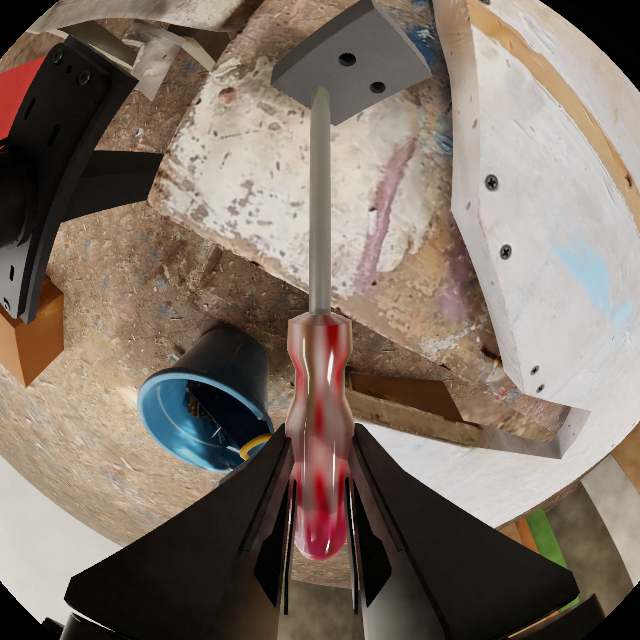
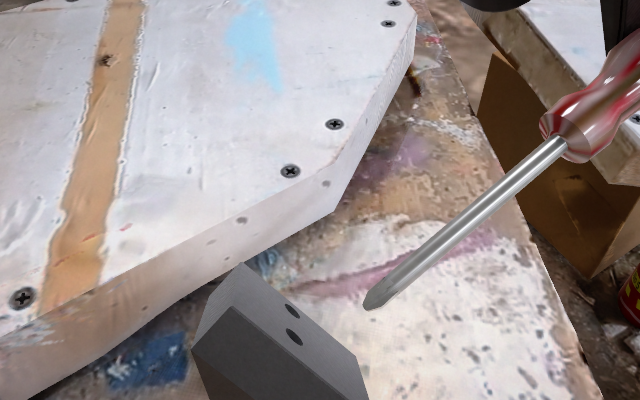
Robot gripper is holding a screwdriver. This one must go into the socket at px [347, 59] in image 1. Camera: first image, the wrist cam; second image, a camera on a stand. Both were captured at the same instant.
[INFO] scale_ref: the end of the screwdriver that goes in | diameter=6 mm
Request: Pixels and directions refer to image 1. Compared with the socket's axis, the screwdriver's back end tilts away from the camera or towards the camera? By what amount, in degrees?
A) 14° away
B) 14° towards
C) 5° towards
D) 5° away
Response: A

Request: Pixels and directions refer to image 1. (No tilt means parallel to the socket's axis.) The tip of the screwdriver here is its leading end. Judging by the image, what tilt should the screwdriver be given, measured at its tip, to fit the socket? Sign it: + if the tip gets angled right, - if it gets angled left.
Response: -2°

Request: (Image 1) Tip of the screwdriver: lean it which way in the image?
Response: Left

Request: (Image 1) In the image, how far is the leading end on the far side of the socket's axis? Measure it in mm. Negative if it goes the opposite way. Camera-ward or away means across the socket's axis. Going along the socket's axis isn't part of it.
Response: -1.8

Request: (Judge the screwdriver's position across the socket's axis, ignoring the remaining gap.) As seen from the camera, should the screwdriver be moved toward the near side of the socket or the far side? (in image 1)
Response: far
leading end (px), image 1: (320, 87)
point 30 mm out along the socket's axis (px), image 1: (353, 107)
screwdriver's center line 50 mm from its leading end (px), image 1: (319, 233)
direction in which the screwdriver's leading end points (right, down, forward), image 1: [0.00, -0.99, -0.14]
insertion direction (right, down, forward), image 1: [-0.01, -0.99, 0.11]
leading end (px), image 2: (364, 308)
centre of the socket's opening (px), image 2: (294, 336)
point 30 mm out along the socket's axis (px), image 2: (367, 259)
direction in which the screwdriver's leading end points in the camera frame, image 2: [-0.77, 0.62, -0.12]
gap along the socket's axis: 20.4 mm
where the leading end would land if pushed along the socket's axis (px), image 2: (312, 363)
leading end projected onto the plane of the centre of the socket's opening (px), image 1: (319, 57)

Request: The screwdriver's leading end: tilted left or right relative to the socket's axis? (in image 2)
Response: left

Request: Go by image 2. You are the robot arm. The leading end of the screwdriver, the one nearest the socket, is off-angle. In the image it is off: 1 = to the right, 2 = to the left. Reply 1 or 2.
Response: 2
